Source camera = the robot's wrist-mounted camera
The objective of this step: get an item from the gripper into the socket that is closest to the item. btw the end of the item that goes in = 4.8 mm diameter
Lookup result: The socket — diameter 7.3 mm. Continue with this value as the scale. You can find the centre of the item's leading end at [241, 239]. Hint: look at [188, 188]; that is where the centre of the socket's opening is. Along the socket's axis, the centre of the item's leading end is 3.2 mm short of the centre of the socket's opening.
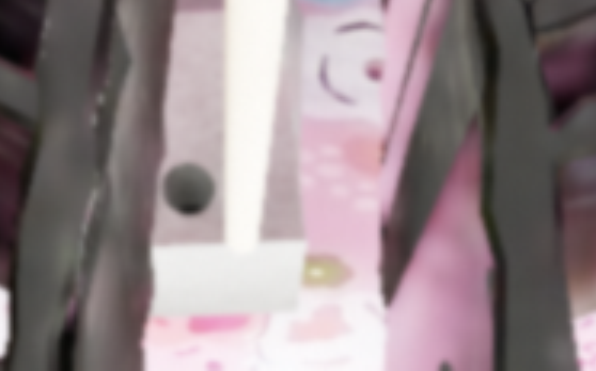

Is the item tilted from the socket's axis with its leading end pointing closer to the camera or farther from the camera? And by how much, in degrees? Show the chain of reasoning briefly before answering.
Leading end at [241, 239]
50 mm back along its center line: [248, 119]
If it were straight, that would be at [243, 119]
The difference has a component of 0.8 px closer to the camera
At about 8.69 px/mm, that's 0.8 / 8.69 = 0.1 mm
Its rear end leans asin(0.1 / 50) = 0° that way
=> 0°

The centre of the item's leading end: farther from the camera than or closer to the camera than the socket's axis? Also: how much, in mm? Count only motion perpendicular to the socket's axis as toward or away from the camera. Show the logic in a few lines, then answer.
Leading end at [241, 239], socket at [188, 188]
Gap along the axis ≈ 3.2 mm
Pushed straight in, it lands at [240, 245]
Its miss has a component of 56.7 px closer to the camera
Scale that way ≈ 7.17 px/mm
Offset = 56.7 / 7.17 = 7.9 mm
=> Closer, 7.9 mm
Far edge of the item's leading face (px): [240, 223]
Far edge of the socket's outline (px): [187, 162]
